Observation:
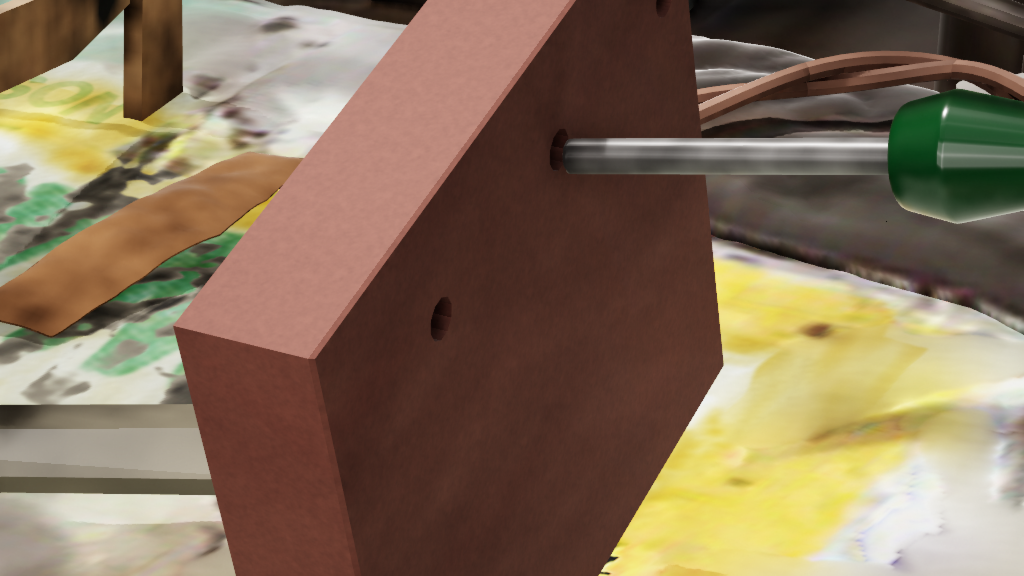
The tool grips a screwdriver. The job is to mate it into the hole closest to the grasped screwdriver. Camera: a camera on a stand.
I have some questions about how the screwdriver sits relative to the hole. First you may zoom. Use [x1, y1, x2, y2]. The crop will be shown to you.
[490, 0, 760, 270]
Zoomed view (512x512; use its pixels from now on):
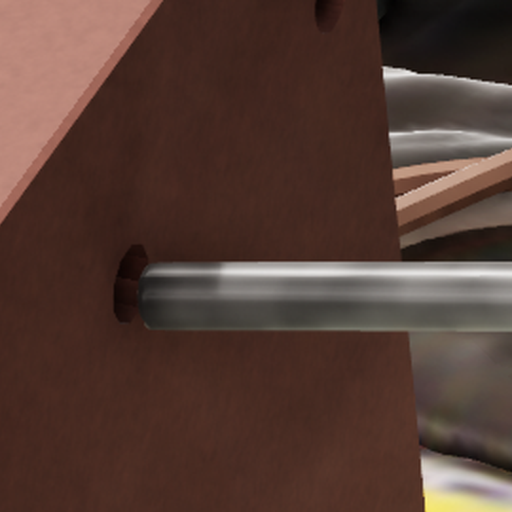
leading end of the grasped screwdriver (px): [147, 296]
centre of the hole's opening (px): [130, 284]
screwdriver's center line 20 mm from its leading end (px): [399, 296]
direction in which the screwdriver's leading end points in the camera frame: [-0.91, -0.02, 0.42]
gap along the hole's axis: 1.3 mm
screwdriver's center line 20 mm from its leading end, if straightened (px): [395, 348]
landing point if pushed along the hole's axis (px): [132, 293]
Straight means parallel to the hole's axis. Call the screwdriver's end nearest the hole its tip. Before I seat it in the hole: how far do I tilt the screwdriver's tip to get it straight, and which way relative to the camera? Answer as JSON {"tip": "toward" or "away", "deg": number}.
{"tip": "toward", "deg": 2}
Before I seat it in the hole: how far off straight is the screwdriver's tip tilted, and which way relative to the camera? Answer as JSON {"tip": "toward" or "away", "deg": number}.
{"tip": "away", "deg": 2}
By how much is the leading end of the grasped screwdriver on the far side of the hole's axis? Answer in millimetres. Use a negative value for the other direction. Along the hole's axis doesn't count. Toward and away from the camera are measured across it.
0.6
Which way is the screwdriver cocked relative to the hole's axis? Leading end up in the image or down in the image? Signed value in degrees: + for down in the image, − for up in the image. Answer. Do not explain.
11
